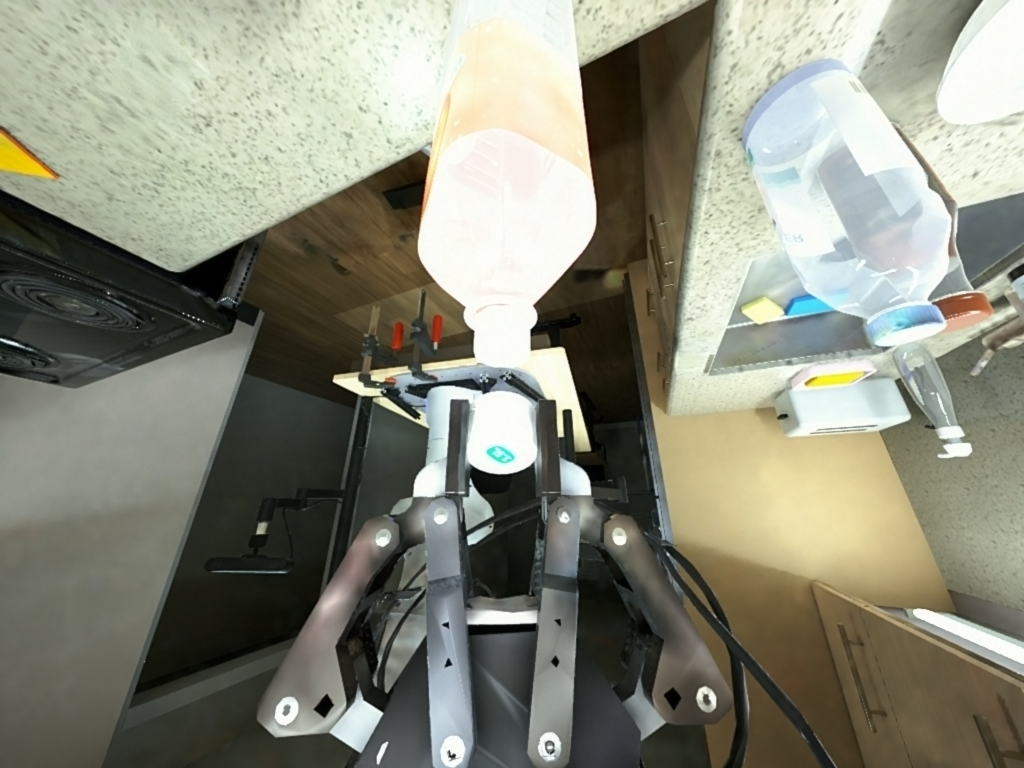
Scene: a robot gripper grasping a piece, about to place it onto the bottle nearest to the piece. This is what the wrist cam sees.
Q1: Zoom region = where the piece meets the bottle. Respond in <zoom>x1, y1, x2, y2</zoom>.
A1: <zoom>420, 300, 610, 490</zoom>
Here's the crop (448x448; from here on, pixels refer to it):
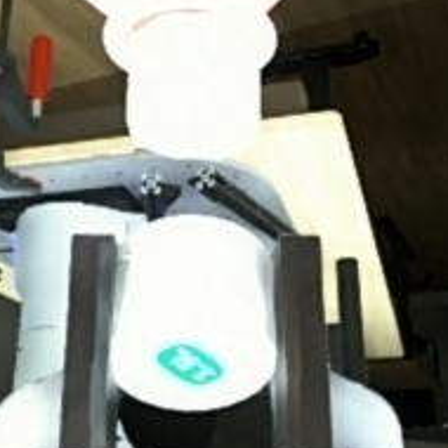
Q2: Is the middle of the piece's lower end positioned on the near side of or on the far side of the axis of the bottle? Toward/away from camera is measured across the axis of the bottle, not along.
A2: Far side
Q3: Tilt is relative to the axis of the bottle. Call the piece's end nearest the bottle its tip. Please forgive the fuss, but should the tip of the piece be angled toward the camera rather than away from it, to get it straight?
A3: Yes
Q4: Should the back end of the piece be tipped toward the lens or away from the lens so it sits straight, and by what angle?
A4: Away from the lens, 27°
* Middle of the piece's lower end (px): [192, 272]
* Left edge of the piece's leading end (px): [110, 271]
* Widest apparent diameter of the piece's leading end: 163 px
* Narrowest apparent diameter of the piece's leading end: 110 px
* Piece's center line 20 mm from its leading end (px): [191, 358]
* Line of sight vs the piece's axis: 47°
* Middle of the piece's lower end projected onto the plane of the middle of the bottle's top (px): [193, 163]
